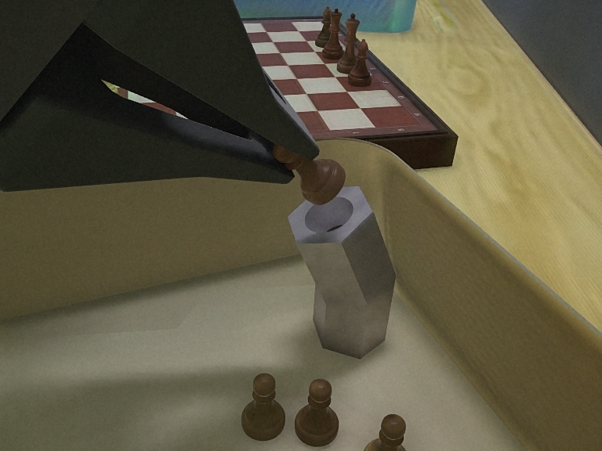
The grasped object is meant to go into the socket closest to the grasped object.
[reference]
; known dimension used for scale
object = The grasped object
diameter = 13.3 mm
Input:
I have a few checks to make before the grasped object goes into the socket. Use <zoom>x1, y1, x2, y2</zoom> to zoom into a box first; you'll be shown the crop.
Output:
<zoom>230, 50, 450, 270</zoom>
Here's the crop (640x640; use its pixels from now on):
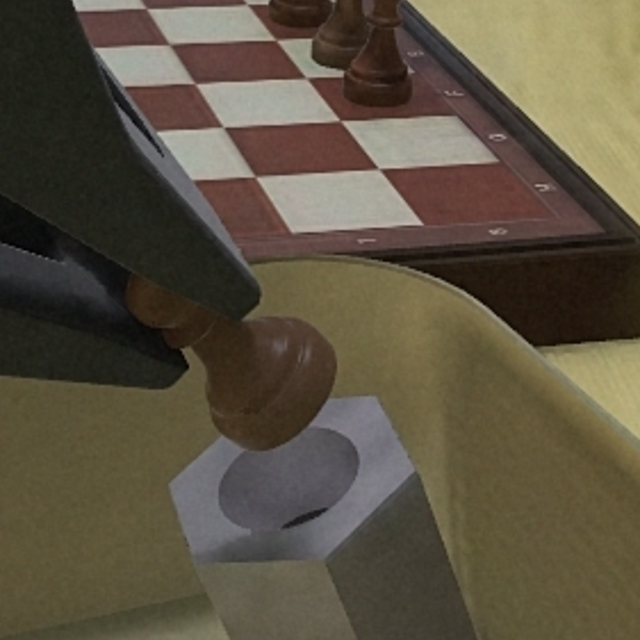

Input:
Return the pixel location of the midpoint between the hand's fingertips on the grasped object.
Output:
[193, 304]

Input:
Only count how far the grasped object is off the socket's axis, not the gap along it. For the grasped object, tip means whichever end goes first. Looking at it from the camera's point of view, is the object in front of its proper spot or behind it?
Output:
front

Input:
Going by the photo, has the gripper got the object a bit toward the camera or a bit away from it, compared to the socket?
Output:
A bit toward the camera, 9 mm.

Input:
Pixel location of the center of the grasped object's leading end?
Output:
[284, 394]

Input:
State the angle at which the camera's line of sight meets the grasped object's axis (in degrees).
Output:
56

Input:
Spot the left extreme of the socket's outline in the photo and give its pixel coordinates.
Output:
[218, 505]

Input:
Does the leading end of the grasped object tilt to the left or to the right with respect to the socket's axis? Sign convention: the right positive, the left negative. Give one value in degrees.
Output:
+23

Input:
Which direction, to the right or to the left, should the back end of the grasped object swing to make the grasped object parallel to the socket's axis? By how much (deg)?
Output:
23° right

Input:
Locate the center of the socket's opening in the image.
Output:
[287, 477]

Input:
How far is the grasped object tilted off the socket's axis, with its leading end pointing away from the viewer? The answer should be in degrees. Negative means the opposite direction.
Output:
+1

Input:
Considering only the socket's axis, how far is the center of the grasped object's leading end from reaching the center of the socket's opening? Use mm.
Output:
16 mm

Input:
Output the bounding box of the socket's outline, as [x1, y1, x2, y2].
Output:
[217, 426, 359, 530]

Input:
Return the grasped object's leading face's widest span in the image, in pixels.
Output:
139

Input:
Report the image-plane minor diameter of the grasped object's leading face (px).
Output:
79

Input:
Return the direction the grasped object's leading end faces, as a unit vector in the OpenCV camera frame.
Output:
[0.67, 0.48, 0.57]

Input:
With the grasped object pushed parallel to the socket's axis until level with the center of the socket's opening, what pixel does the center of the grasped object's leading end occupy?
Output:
[334, 515]
